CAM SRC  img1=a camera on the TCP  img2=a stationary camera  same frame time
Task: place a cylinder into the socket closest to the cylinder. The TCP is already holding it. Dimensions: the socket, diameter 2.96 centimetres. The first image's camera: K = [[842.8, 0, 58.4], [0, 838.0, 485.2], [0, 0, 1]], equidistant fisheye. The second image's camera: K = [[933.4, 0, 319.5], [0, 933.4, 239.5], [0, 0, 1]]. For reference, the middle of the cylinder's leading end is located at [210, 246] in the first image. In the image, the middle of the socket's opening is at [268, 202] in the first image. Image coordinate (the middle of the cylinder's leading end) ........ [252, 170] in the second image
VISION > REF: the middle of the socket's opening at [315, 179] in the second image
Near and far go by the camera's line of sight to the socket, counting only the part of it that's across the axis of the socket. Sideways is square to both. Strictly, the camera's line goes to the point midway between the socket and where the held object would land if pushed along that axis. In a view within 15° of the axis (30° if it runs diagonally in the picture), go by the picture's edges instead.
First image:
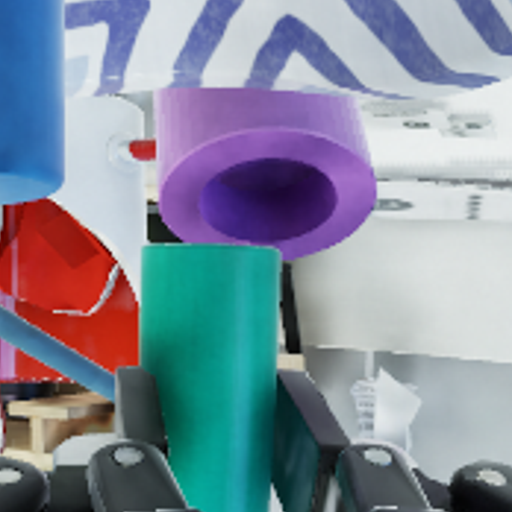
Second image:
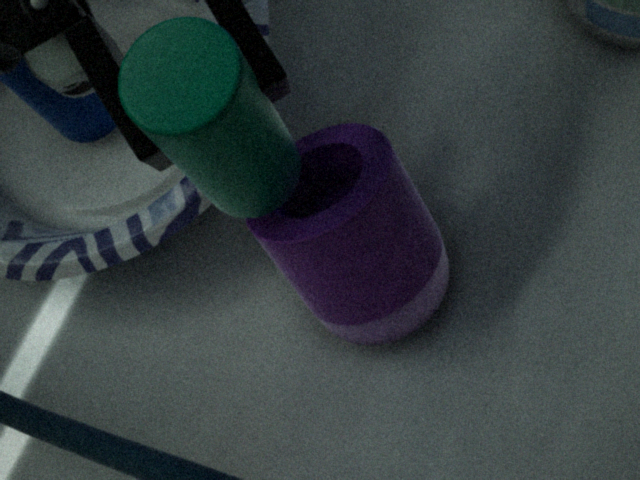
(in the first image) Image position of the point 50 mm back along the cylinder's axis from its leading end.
[203, 486]
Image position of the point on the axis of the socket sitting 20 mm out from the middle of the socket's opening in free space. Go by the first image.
[276, 281]
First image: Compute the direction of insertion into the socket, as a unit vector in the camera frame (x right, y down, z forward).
[0.04, -0.95, 0.31]
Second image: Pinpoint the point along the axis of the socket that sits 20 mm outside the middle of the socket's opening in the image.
[282, 128]
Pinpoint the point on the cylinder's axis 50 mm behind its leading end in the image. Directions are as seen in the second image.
[193, 94]
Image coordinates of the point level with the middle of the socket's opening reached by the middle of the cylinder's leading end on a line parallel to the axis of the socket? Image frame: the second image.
[275, 202]
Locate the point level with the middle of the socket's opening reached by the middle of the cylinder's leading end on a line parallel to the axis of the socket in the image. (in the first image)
[207, 195]
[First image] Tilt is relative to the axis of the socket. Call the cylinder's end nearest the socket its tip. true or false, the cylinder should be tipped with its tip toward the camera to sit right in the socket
false
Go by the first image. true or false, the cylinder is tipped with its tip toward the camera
true
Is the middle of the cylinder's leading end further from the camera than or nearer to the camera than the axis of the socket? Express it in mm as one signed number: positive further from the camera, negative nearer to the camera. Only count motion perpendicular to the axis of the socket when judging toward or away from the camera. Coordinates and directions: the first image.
-4.2
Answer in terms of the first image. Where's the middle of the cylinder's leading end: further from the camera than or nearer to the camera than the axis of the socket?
Nearer
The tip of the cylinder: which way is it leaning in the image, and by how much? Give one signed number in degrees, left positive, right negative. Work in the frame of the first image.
-6°
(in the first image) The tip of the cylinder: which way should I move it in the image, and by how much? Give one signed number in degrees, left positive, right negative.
6°
